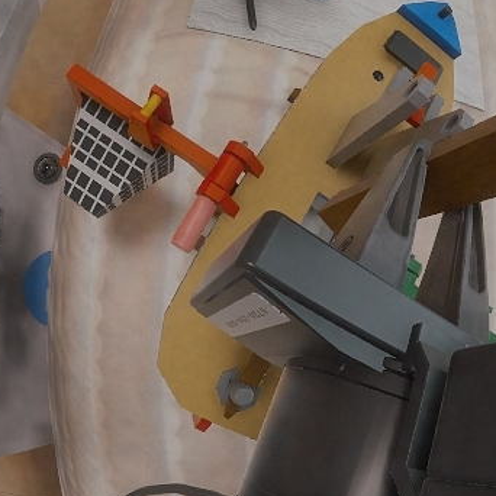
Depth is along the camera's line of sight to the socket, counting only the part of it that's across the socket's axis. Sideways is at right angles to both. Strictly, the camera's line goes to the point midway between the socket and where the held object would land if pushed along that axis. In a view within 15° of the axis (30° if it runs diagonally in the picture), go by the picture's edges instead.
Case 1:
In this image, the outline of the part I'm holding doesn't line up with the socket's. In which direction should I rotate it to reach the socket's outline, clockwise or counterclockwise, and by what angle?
Counterclockwise, 16°.
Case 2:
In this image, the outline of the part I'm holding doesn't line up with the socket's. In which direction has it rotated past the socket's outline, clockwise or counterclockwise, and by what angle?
Clockwise, 16°.
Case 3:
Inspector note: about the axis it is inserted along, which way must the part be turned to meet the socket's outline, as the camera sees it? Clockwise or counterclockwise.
counterclockwise
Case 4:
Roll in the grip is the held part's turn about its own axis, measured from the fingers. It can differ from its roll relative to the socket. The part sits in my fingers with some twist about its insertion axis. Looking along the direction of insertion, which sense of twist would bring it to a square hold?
Counterclockwise
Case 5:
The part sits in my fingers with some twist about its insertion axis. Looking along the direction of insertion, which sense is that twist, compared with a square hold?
Clockwise
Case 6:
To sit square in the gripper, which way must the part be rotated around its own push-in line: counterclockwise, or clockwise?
It must be rotated counterclockwise, by 15 degrees.
